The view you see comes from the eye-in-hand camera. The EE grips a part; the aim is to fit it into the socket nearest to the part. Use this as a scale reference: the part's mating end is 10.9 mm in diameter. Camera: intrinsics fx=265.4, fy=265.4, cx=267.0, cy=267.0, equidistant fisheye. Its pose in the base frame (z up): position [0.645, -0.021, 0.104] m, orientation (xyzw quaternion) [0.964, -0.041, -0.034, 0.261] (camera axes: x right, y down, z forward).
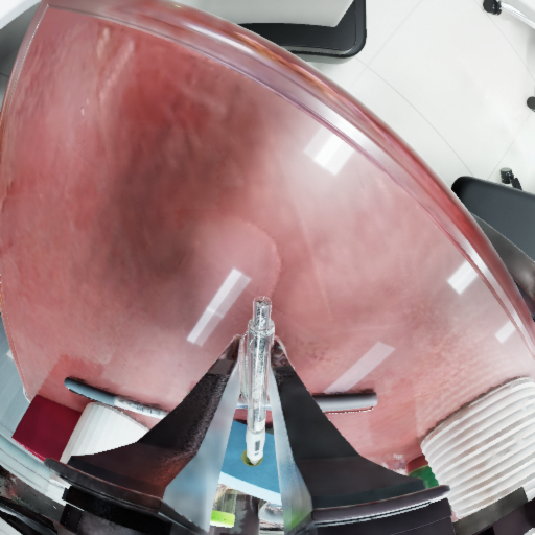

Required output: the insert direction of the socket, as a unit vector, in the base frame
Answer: [-0.16, -0.99, 0.00]

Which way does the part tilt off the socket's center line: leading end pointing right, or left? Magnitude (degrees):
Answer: Right, 1.1°

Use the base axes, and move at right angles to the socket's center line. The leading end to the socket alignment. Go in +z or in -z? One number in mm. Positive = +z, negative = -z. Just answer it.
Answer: -7

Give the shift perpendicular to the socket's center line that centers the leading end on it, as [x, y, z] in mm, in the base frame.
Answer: [-1.8, 0.3, -7.0]

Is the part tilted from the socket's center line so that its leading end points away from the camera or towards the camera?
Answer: Towards

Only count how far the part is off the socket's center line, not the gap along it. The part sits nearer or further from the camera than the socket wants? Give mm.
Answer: Nearer, 7 mm.

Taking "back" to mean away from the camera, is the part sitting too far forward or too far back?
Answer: too far forward

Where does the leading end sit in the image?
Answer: [254, 462]

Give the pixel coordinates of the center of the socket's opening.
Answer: [252, 457]

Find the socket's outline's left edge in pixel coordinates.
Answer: [243, 456]

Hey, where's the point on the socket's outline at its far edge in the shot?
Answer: [253, 449]

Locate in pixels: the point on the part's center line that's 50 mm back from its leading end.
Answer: [255, 432]

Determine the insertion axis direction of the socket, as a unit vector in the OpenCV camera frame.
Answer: [-0.07, 0.86, 0.51]

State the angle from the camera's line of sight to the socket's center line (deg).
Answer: 18.5°

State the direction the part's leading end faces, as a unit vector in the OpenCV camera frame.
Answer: [-0.05, 0.90, 0.44]

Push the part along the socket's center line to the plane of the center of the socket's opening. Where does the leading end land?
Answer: [254, 465]
